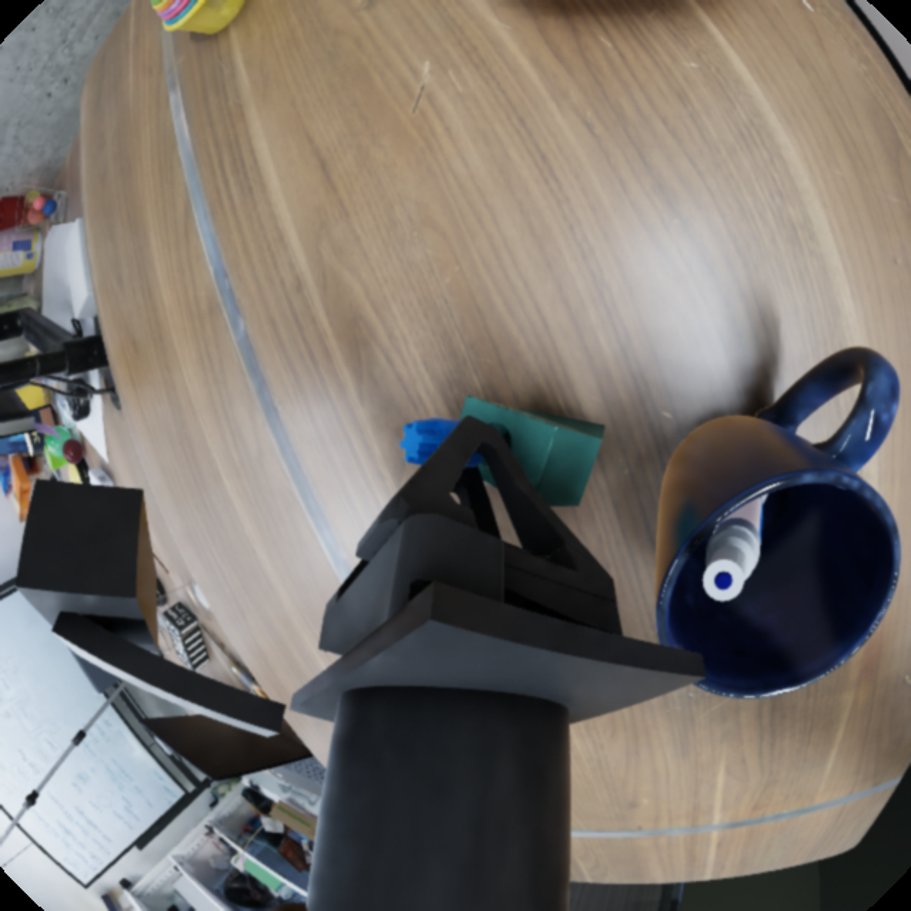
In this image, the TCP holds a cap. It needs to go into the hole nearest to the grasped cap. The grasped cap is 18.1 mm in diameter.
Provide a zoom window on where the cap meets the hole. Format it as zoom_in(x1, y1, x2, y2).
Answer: zoom_in(360, 370, 510, 520)
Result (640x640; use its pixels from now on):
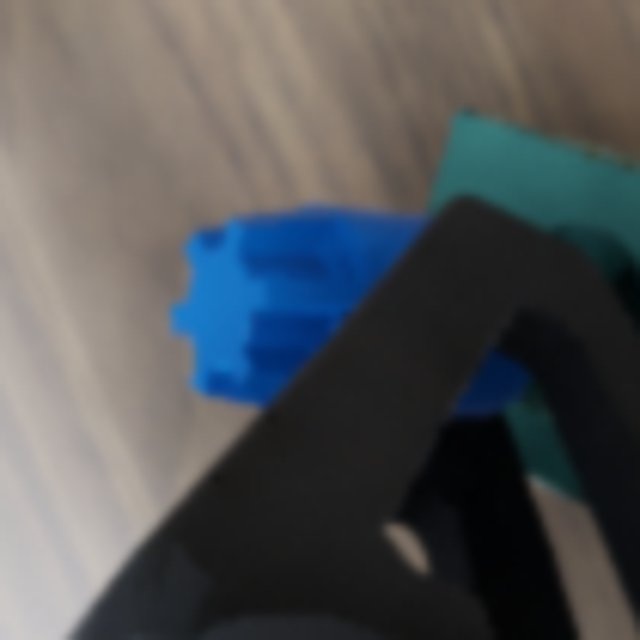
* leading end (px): [483, 318]
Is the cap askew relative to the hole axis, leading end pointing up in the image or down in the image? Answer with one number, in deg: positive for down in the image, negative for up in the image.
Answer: -5
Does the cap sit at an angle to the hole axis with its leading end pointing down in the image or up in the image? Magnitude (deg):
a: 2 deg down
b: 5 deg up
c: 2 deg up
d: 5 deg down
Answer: b
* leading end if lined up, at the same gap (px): [481, 308]
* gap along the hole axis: 12.2 mm
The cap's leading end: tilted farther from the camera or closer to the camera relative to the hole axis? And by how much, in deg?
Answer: closer, 5 deg
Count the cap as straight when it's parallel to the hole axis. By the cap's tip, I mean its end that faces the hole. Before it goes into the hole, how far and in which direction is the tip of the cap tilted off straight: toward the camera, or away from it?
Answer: 5° toward the camera
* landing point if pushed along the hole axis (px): [571, 332]
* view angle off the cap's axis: 50 deg
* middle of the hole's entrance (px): [569, 322]
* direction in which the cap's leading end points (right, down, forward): [0.79, 0.02, 0.61]
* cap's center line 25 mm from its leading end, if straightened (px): [272, 285]
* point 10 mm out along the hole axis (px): [498, 310]
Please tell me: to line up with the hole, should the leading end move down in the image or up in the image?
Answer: up
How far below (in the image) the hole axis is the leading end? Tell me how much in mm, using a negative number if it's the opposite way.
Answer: +0.9
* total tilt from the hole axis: 7 deg
